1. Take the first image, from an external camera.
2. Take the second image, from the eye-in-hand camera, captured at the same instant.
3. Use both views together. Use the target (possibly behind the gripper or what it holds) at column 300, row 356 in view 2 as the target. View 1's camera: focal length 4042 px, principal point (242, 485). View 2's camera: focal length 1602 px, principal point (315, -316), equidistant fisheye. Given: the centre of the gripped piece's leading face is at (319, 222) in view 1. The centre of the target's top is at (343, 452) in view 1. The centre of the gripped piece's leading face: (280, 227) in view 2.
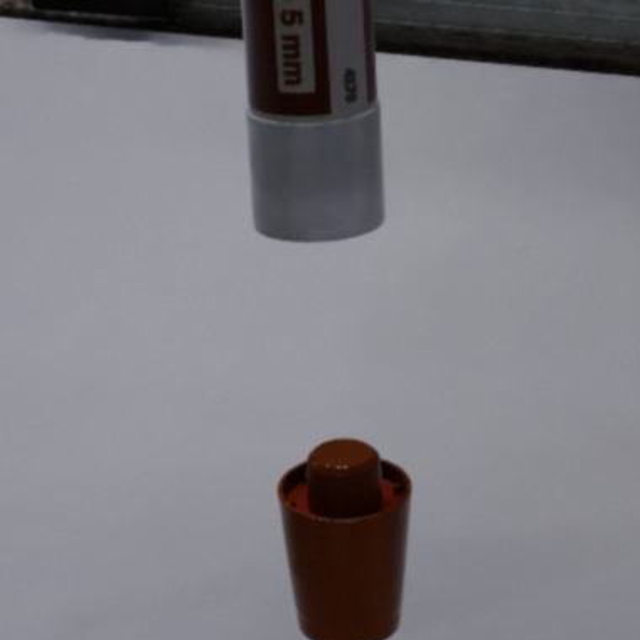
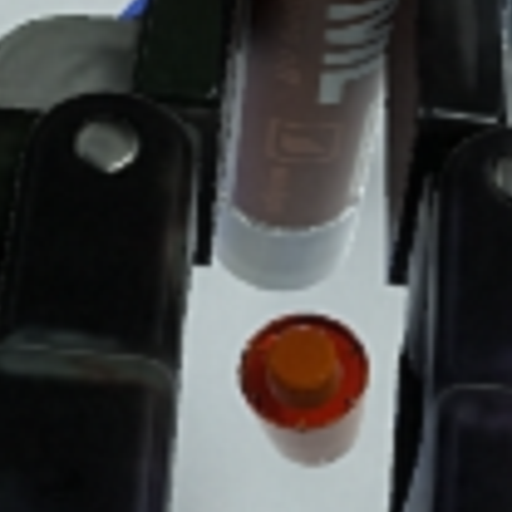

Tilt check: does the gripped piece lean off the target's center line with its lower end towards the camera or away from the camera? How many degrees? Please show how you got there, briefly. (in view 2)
If it were straight, the gripped piece would be seen about 28° from end-on
It's seen about 26° from end-on
Its tail end leans 28 - 26 = 2° towards the camera, so its lower end points away from the camera
Answer: 2° away
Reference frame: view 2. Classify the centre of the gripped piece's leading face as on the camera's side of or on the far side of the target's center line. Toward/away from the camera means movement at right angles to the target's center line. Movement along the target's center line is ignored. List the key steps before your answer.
View 2: lower end at (280, 227), target at (300, 356)
View 1: lower end at (319, 222), target at (343, 452)
Let g be the gap along the axis, d the offset away from view 2's camera, and s the offset to the right in view 2
s ≈ 0.5 mm
In view 2 it looks 16.2 mm out along the axis: 0.4 g + 0.92 d = 16.2
In view 1 it looks 31.2 mm out along the axis: 0.87 g - 0.22 d + 0.44 s = 31.2
Solving: g = 36.1 mm, d = 1.9 mm
Answer: far side
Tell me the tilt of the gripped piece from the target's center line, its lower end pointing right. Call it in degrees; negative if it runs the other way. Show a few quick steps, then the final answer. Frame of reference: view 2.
Lower end at (280, 227)
30 mm back along its center line: (299, 105)
If it were straight, that would be at (256, 99)
The difference has a component of 41.0 px right
At about 9.34 px/mm, that's 41.0 / 9.34 = 4.4 mm
Its tail end leans asin(4.4 / 30) = 8° that way, so its lower end points left
Answer: -8
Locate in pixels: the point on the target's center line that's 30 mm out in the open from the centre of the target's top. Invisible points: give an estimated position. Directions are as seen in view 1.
(336, 261)
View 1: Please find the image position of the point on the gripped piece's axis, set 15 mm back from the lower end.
(313, 115)
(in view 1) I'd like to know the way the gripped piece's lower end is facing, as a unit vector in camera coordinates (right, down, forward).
[0.06, 0.93, 0.36]
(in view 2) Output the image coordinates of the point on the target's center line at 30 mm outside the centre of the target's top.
(282, 264)
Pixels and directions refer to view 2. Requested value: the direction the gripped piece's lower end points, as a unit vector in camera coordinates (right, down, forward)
[-0.09, 0.71, 0.70]
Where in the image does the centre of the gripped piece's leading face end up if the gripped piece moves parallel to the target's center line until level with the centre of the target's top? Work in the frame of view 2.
(301, 342)
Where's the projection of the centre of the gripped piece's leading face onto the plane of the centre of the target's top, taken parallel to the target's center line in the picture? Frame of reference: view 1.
(328, 454)
